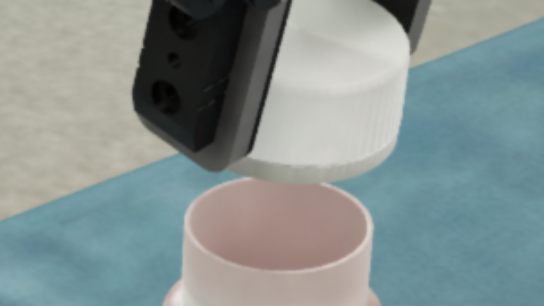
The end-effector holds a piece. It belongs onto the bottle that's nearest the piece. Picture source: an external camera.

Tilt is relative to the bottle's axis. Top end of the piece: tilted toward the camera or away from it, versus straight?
Toward
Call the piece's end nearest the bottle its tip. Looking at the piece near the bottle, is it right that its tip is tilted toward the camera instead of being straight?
No
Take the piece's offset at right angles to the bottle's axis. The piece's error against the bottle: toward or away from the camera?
Away
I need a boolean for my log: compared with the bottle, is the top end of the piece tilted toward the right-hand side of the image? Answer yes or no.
yes
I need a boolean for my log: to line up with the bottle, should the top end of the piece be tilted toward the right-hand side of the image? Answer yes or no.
no
